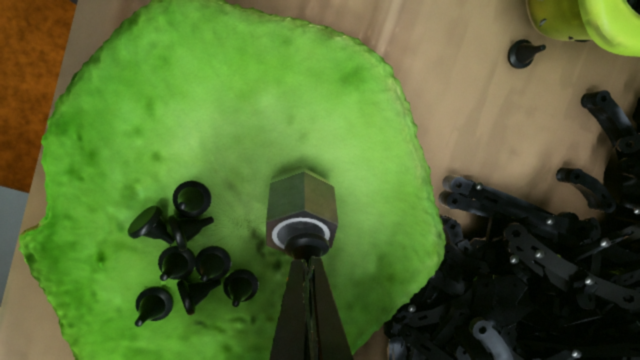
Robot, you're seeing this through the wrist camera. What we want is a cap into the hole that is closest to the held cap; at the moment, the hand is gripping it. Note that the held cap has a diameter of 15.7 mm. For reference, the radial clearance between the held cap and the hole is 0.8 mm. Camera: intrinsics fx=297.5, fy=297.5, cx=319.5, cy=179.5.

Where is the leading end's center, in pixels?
(306, 242)
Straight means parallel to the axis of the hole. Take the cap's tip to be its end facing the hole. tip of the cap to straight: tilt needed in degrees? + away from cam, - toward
+5°
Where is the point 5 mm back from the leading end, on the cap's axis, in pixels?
(307, 255)
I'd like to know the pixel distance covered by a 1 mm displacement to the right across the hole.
2.8
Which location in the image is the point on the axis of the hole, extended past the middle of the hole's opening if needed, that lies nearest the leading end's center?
(301, 242)
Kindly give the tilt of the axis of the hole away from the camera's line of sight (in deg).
55
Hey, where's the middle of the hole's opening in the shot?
(301, 236)
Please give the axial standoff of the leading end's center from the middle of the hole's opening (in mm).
2.8
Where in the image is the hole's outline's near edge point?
(300, 220)
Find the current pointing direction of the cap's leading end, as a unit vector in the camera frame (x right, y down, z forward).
[-0.05, -0.76, 0.65]
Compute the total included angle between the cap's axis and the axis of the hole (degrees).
5
